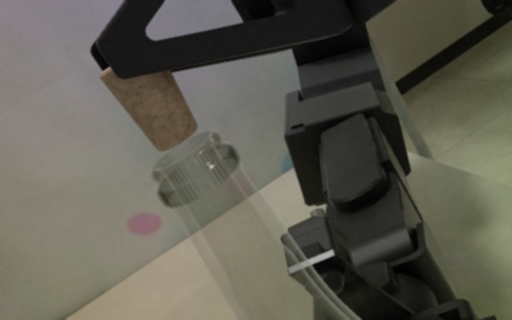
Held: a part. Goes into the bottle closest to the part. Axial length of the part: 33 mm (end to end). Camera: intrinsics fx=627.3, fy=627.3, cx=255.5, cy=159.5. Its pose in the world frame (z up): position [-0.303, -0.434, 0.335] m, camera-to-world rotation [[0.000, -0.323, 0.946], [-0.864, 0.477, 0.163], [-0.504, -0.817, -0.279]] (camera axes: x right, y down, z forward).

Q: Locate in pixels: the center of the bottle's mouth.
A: (182, 150)

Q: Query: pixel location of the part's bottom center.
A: (178, 139)

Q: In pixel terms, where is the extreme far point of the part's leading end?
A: (176, 135)

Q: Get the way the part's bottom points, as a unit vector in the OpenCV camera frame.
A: [0.50, 0.82, 0.28]

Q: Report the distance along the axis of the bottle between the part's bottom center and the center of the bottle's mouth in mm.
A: 2.6 mm

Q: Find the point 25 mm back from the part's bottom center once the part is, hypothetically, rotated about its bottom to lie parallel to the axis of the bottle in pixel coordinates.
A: (139, 79)

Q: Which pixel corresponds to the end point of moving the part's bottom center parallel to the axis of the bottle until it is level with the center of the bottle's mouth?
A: (182, 145)

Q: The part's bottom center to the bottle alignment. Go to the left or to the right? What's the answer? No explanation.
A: left

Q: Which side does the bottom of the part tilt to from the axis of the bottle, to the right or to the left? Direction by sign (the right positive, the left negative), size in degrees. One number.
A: -1

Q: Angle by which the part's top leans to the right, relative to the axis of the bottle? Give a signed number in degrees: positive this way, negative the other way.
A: 1

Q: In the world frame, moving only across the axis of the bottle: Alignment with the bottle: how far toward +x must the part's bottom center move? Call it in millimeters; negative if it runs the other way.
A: -6.8

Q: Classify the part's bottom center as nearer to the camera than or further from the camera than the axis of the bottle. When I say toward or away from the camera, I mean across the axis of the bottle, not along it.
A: further

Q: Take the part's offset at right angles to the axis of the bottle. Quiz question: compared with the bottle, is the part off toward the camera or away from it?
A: Away from it

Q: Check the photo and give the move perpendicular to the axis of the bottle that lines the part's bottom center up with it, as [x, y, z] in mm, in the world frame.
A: [-6.8, -0.8, 0.0]

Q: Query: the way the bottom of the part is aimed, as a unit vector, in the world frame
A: [-0.01, 0.01, -1.00]
